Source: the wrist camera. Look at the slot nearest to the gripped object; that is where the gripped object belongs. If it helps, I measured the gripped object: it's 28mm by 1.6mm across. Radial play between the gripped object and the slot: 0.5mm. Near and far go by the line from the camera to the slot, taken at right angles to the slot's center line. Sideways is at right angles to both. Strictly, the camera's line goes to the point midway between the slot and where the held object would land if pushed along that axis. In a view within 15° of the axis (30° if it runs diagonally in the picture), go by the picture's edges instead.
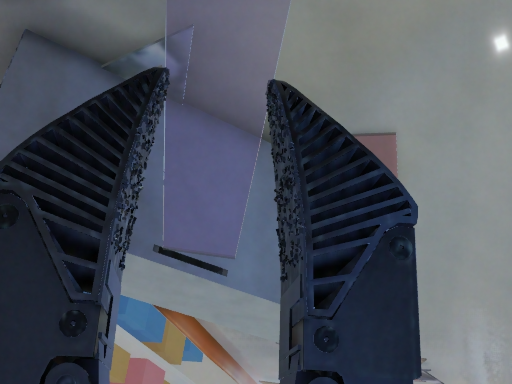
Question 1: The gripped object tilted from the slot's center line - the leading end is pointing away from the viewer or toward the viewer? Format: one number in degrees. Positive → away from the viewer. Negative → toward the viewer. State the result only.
+13
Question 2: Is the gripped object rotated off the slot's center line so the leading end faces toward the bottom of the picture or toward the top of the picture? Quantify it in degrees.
22 degrees down
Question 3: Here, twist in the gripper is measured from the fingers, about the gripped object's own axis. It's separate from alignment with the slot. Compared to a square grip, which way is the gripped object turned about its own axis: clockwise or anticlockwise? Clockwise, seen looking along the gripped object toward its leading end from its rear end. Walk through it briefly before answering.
Across its leading end, its midline runs from [163, 247] to [235, 257]
Square in the fingers, that would run from [162, 249] to [235, 255]
So it's rolled about 4° clockwise
Answer: Clockwise
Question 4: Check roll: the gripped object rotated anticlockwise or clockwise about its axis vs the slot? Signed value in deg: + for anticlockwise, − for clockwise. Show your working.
Across its leading end, its midline runs from [163, 247] to [235, 257]
Matched to the slot, that would run from [163, 247] to [235, 257]
So it's rolled about 0°
Answer: 0
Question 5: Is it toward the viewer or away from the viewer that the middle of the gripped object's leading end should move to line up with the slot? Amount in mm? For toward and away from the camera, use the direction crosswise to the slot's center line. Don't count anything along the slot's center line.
2.0 mm away
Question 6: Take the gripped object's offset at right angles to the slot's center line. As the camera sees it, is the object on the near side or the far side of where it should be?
the near side
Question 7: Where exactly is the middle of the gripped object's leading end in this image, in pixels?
[199, 252]
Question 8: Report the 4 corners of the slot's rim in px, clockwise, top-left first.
[159, 246], [223, 268], [222, 274], [158, 252]
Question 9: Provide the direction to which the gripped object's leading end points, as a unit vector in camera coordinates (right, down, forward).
[-0.13, 0.58, 0.81]
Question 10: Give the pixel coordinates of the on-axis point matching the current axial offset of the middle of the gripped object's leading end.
[204, 252]
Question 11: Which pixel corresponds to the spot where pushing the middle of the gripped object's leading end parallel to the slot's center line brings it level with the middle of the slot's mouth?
[186, 261]
